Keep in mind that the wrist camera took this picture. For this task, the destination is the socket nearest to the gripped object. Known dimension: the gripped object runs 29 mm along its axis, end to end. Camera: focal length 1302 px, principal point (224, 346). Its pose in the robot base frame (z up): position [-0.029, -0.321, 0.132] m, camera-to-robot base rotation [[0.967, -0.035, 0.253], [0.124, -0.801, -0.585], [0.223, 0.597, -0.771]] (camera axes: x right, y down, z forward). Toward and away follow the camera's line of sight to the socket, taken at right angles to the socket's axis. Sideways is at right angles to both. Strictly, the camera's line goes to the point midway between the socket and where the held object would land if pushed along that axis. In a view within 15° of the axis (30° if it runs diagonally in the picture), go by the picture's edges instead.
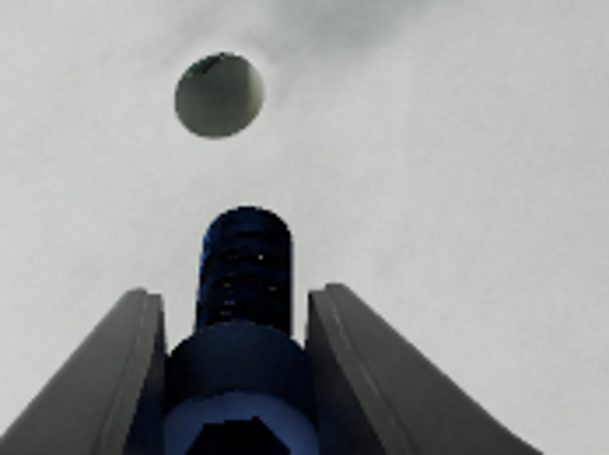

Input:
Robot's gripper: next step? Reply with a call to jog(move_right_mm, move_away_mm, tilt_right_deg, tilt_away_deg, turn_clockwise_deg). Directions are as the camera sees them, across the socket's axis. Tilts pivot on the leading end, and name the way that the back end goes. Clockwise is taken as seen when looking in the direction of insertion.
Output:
jog(3.4, -5.1, 14, 6, 0)
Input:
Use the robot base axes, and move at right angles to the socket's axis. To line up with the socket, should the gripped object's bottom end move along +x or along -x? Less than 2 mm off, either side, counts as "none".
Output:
none
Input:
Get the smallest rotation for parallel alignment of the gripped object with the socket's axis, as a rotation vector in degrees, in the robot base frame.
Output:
[-2, 15, 0]
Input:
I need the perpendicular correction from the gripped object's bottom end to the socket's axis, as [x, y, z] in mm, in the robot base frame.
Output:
[0.4, 6.1, 0.0]
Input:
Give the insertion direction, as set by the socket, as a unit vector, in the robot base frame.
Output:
[0.00, 0.00, -1.00]
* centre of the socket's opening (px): (220, 97)
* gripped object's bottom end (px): (247, 242)
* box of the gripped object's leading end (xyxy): [202, 203, 293, 279]
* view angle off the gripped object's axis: 33°
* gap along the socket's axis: 16.6 mm
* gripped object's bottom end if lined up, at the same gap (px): (262, 182)
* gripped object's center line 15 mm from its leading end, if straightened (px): (291, 341)
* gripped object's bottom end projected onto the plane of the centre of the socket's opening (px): (208, 153)
